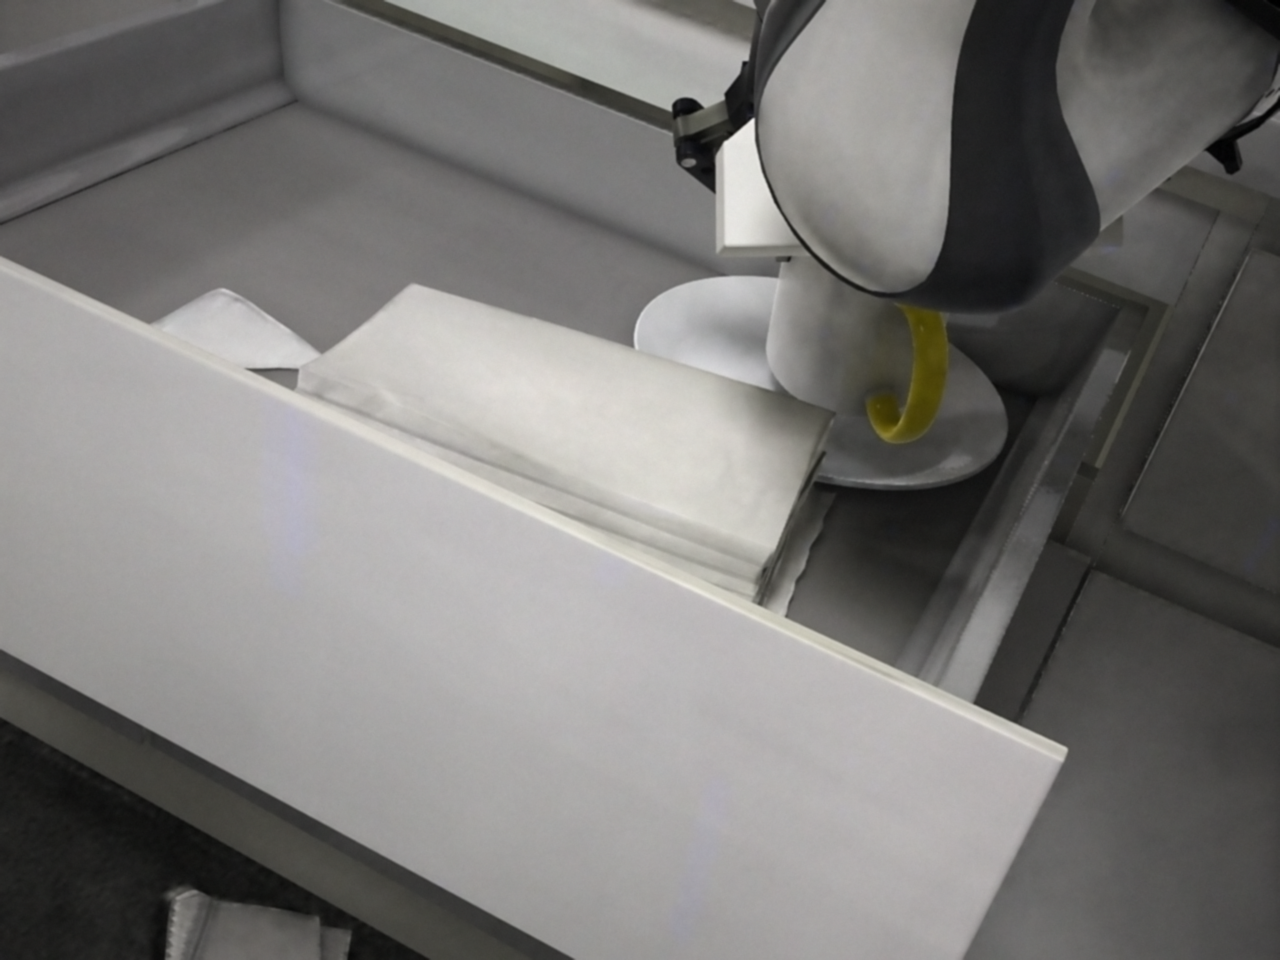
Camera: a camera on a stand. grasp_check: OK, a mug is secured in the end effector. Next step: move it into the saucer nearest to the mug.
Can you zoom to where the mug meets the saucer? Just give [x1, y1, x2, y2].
[280, 10, 1070, 800]
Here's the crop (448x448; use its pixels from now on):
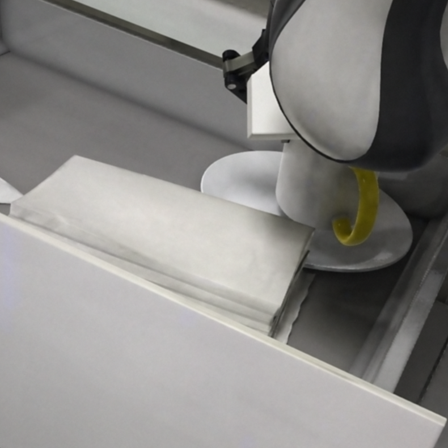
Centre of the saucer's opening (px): (307, 205)
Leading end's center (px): (321, 197)
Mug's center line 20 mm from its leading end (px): (325, 181)
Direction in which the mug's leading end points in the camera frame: [-0.08, 0.63, 0.77]
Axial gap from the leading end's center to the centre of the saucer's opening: 12 mm
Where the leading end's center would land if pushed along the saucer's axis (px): (317, 209)
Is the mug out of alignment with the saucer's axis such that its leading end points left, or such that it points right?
Right
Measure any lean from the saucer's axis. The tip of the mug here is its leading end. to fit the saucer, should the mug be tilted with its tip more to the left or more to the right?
left
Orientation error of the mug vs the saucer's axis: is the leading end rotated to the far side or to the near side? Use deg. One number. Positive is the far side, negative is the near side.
17
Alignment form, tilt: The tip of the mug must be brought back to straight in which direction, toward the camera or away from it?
The tip must be brought back 17° toward the camera.
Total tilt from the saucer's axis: 17 deg
